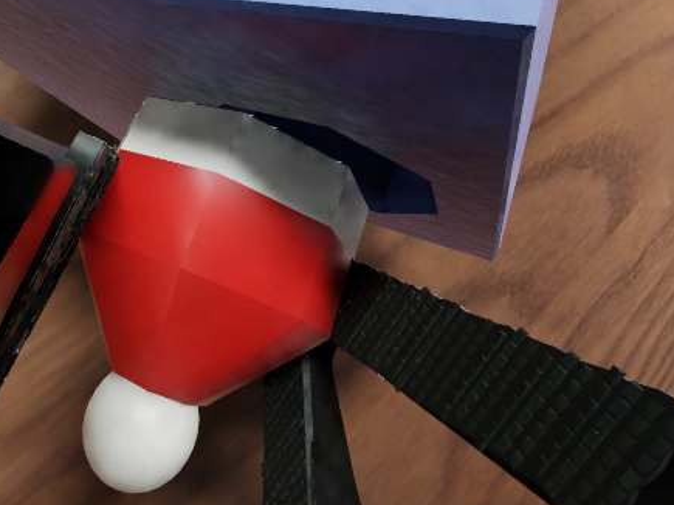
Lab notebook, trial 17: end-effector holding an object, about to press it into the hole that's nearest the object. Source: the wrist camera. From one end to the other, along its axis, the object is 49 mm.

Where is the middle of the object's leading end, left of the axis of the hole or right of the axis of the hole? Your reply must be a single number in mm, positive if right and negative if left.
-11
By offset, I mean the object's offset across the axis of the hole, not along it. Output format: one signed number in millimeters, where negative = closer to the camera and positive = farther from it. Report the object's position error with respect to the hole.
-2
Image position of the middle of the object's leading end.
(246, 162)
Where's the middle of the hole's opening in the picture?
(312, 166)
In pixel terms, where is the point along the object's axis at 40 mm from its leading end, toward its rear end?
(145, 414)
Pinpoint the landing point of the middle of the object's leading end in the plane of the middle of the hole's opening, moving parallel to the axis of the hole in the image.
(255, 139)
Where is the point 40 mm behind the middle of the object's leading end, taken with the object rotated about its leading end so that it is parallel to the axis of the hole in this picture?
(143, 407)
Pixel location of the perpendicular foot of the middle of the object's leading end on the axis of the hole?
(304, 189)
